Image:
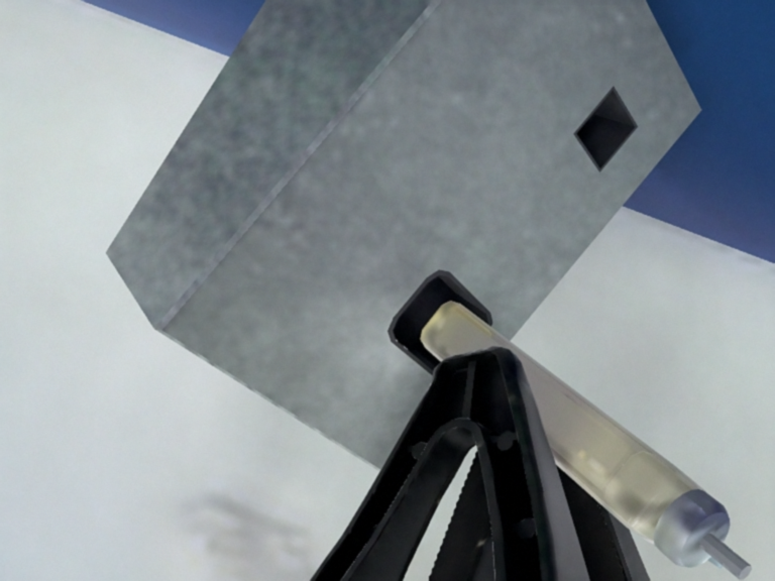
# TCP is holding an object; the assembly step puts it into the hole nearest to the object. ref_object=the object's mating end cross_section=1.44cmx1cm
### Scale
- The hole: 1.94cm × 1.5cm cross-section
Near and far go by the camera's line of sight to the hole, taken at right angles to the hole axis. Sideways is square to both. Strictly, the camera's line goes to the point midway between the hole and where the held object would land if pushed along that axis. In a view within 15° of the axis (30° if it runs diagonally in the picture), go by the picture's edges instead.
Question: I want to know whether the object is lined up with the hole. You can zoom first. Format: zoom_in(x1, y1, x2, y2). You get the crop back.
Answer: zoom_in(290, 170, 670, 550)
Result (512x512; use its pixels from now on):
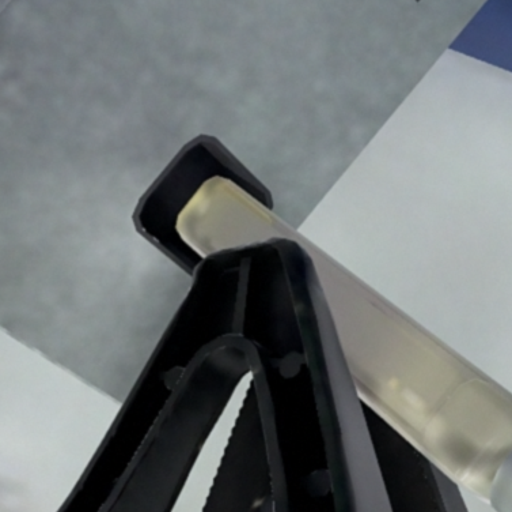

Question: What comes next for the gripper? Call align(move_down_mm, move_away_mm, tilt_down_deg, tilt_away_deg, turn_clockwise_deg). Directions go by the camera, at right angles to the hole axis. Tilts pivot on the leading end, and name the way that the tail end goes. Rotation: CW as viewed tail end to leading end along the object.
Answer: align(0.2, 0.1, -1, 1, 4)

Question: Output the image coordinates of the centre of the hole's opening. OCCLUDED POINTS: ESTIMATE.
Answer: (205, 211)

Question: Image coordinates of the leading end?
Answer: (217, 217)

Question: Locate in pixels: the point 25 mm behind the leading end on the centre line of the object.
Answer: (330, 310)

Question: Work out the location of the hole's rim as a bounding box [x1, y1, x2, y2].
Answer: [130, 132, 275, 283]

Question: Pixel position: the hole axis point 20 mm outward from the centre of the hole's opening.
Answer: (294, 278)

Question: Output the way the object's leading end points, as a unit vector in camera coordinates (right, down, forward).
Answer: [-0.47, -0.40, 0.79]

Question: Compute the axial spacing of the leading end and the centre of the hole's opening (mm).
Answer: 3

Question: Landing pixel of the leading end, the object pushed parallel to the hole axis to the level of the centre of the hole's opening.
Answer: (206, 209)
